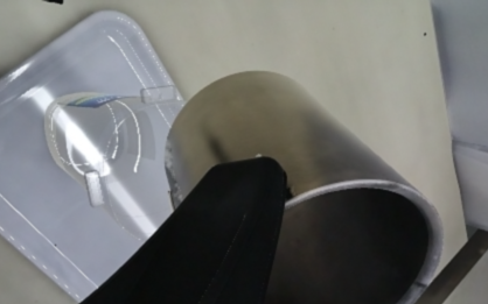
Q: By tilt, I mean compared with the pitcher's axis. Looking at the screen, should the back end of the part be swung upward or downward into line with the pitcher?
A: upward
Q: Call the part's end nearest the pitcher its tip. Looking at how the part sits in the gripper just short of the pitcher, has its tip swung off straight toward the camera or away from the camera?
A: Its tip has swung 10° away from the camera.
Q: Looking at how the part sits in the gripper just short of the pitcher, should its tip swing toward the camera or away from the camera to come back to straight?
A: Its tip should swing 10° toward the camera.
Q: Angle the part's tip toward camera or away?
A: toward
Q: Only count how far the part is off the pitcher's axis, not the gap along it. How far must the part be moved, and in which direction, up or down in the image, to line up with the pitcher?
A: 20.7 mm down
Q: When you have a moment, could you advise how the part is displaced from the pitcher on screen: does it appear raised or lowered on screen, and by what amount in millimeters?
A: Raised, 20.7 mm
